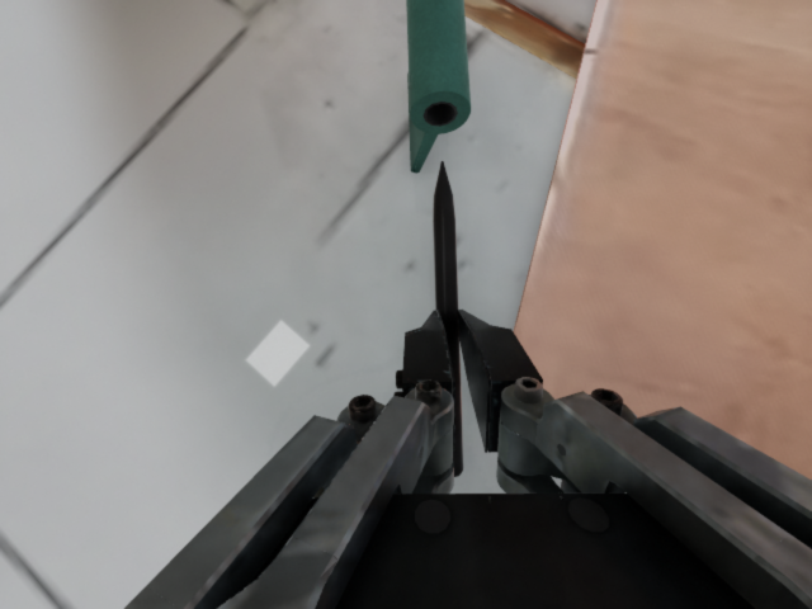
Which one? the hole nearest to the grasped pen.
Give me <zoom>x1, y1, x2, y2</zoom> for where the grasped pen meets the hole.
<zoom>360, 80, 540, 260</zoom>
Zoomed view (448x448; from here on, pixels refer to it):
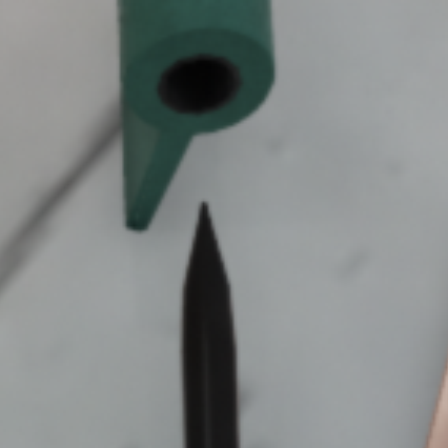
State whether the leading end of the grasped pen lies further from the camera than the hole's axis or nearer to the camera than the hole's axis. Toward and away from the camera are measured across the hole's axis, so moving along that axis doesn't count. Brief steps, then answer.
Leading end at [203, 203], hole at [199, 86]
Gap along the axis ≈ 22.6 mm
Pushed straight in, it lands at [197, 78]
Its miss has a component of 7.4 px nearer to the camera
Scale that way ≈ 4.26 px/mm
Offset = 7.4 / 4.26 = 1.7 mm
Answer: nearer
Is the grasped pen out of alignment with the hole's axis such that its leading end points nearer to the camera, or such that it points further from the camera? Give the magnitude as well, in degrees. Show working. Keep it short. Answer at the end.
Leading end at [203, 203]
30 mm back along its center line: [209, 387]
If it were straight, that would be at [212, 379]
The difference has a component of 10.1 px further from the camera
At about 2.27 px/mm, that's 10.1 / 2.27 = 4.4 mm
Its rear end leans asin(4.4 / 30) = 8° that way, so its leading end points nearer to the camera
Answer: nearer, 8 degrees
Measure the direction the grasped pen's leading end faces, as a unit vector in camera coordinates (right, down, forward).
[-0.03, -1.00, 0.01]
